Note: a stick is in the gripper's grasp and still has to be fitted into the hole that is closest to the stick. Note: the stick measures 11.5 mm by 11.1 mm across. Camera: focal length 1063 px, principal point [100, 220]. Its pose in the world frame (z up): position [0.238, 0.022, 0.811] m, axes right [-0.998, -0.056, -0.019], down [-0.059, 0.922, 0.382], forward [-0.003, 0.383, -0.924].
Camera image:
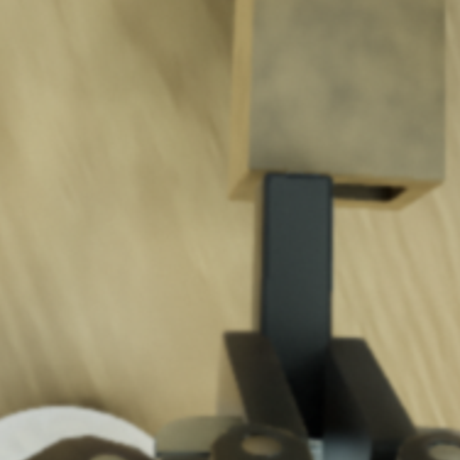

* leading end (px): [293, 179]
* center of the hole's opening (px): [360, 192]
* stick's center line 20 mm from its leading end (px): [291, 300]
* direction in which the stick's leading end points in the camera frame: [0.05, -0.98, 0.18]
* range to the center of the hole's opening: 19.3 cm
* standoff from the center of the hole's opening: 1.1 mm
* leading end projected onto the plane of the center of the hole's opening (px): [293, 172]
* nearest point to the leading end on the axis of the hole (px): [360, 198]
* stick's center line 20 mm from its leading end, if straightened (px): [290, 300]
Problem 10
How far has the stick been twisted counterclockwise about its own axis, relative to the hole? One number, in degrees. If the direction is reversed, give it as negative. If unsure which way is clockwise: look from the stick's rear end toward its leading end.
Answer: 1
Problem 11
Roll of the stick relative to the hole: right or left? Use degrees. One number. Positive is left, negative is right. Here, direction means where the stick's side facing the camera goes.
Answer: 1
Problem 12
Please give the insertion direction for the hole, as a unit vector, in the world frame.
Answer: [0.00, -0.84, -0.54]
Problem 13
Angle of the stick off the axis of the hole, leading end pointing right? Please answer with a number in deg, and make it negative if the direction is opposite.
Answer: 0
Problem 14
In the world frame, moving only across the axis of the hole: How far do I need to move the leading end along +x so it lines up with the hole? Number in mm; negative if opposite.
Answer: -14.2
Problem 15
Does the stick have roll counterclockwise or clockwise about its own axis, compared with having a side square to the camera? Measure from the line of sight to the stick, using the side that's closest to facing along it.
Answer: clockwise
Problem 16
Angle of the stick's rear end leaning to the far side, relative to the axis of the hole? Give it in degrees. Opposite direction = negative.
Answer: 0
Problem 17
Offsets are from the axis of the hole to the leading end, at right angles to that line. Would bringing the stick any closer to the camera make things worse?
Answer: Yes
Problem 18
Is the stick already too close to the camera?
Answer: Yes
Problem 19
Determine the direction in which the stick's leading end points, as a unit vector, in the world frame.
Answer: [0.01, -0.84, -0.54]
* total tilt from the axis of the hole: 0 degrees
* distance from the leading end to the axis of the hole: 18.9 mm
